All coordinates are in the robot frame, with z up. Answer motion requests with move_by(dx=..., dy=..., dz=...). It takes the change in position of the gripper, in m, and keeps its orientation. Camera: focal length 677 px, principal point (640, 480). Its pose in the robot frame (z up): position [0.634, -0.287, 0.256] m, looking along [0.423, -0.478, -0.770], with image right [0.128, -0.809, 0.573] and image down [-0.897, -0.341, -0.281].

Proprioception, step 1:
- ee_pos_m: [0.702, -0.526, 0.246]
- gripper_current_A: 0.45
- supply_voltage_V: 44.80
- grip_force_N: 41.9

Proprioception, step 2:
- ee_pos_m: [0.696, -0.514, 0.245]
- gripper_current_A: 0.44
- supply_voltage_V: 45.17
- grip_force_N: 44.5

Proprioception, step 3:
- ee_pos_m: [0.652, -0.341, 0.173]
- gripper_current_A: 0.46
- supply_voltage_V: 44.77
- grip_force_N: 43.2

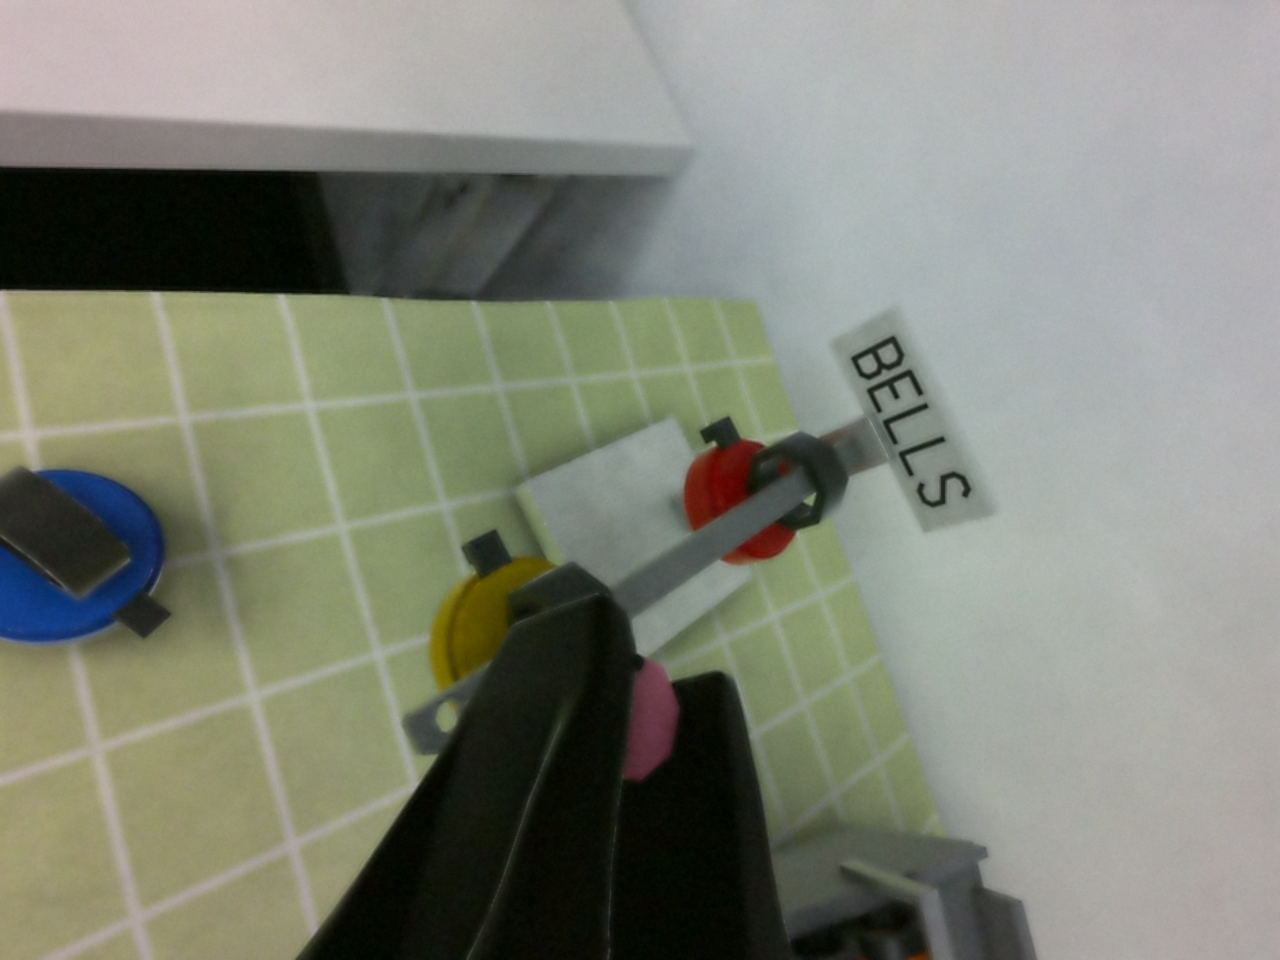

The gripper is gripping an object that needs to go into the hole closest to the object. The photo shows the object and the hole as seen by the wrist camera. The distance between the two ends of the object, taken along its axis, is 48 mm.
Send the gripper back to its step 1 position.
move_by(dx=0.050, dy=-0.185, dz=0.073)

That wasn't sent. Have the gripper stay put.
move_by(dx=0.000, dy=0.000, dz=0.000)

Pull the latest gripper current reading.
0.46 A

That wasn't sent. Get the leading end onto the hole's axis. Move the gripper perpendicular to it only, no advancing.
move_by(dx=0.000, dy=-0.004, dz=0.000)
